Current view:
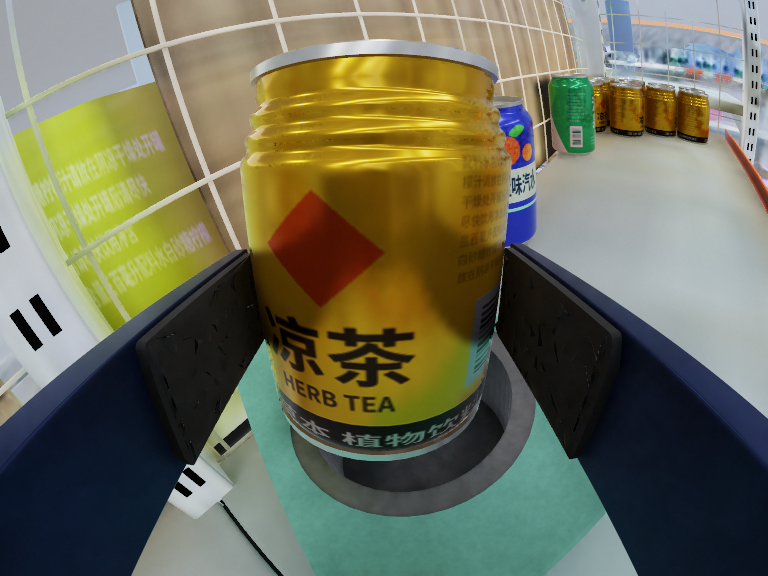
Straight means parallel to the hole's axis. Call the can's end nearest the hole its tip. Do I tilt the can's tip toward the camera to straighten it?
No.
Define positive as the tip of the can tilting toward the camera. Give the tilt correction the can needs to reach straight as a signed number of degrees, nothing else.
-8
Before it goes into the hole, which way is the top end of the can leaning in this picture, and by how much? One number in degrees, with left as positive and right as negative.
-13°
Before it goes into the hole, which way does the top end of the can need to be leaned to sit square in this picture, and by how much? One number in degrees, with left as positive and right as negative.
13°
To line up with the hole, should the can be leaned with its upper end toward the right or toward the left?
Its upper end should be leaned toward the left.
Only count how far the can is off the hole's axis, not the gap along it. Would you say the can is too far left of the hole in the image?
Yes
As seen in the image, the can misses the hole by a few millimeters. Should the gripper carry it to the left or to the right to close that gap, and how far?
To the right, 7.4 mm
